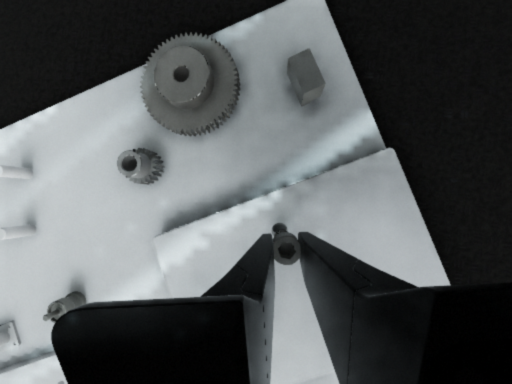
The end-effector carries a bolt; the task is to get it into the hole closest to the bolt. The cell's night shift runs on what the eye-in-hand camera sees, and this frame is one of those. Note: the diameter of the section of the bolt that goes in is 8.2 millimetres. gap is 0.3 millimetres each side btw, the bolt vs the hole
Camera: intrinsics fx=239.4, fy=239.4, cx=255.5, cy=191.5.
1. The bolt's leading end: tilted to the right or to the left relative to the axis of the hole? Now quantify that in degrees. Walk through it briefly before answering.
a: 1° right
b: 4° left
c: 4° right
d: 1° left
Leading end at (281, 236)
20 mm back along its center line: (284, 245)
If it were straight, that would be at (281, 243)
The difference has a component of 3.3 px to the right
At about 2.2 px/mm, that's 3.3 / 2.2 = 1.5 mm
Its rear end leans asin(1.5 / 20) = 4° that way, so its leading end points to the left
=> b
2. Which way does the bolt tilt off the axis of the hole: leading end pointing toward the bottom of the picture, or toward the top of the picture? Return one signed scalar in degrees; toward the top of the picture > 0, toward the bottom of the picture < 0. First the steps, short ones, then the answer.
Leading end at (281, 236)
20 mm back along its center line: (284, 245)
If it were straight, that would be at (281, 243)
The difference has a component of 2.4 px toward the bottom of the picture
At about 2.2 px/mm, that's 2.4 / 2.2 = 1.1 mm
Its rear end leans asin(1.1 / 20) = 3° that way, so its leading end points toward the top of the picture
=> 3
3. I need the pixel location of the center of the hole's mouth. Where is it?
(279, 230)
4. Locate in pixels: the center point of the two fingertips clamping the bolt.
(282, 244)
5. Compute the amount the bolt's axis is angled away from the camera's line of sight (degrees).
13
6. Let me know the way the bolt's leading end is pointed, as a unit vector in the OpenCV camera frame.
[0.03, -0.03, 1.00]
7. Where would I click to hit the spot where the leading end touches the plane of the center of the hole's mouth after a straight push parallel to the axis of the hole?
(281, 234)
